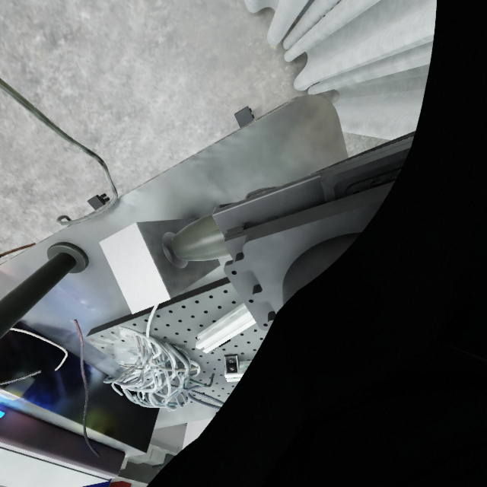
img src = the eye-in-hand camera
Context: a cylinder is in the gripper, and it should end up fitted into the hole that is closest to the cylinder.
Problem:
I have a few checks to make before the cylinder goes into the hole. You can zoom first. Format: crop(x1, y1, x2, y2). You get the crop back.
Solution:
crop(150, 210, 250, 310)
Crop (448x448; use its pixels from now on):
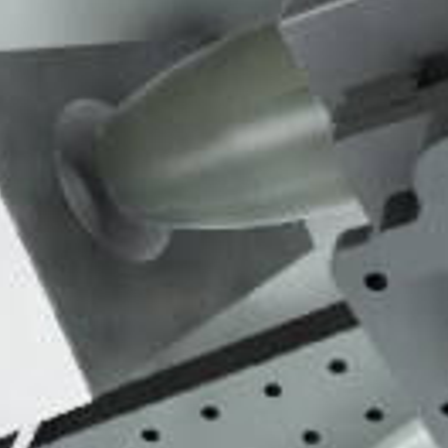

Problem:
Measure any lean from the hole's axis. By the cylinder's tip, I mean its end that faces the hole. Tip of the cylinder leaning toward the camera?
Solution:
No

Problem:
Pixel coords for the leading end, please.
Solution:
[133, 169]

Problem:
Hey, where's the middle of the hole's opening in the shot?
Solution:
[117, 179]

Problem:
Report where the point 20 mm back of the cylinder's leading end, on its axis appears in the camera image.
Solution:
[214, 143]

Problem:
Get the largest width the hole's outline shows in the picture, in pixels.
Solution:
176

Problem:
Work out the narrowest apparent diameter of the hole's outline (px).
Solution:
98

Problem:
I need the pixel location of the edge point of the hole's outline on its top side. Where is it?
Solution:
[77, 99]

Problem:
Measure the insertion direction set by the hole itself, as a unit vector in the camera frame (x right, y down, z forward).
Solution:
[-0.88, 0.38, 0.29]

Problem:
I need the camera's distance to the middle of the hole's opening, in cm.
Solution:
21.8 cm

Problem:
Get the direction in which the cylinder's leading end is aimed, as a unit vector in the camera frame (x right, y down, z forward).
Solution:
[-0.91, 0.26, 0.33]

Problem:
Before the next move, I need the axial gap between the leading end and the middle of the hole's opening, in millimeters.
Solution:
4.8

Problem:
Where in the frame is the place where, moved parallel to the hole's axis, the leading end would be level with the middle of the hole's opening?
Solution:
[115, 177]
